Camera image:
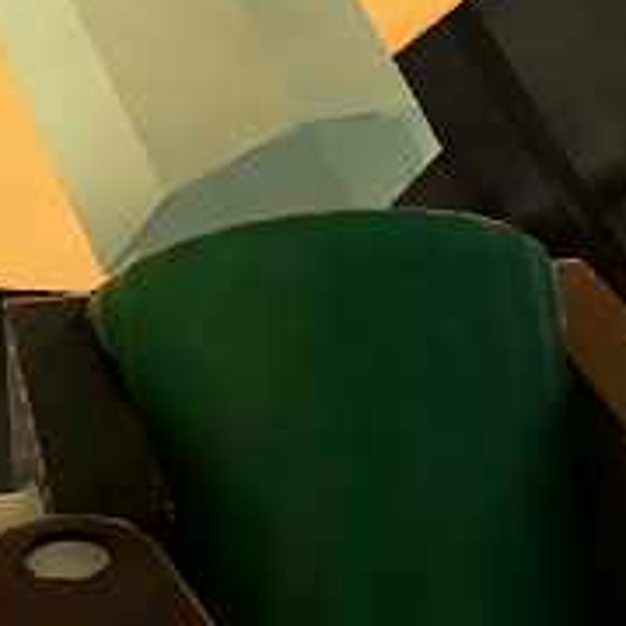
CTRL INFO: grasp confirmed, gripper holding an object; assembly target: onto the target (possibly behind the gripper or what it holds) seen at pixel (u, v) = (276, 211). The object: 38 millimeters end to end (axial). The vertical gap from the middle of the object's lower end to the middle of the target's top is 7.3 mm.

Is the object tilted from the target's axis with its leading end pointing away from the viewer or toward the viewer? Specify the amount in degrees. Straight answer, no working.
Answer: 0 deg
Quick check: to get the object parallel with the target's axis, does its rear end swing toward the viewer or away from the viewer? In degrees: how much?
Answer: 0 deg
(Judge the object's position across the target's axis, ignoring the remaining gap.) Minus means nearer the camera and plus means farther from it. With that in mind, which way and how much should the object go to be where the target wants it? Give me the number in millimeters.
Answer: +3.4 mm
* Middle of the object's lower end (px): (315, 278)
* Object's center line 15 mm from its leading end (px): (344, 482)
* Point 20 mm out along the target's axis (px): (398, 444)
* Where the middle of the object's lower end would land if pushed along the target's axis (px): (272, 196)
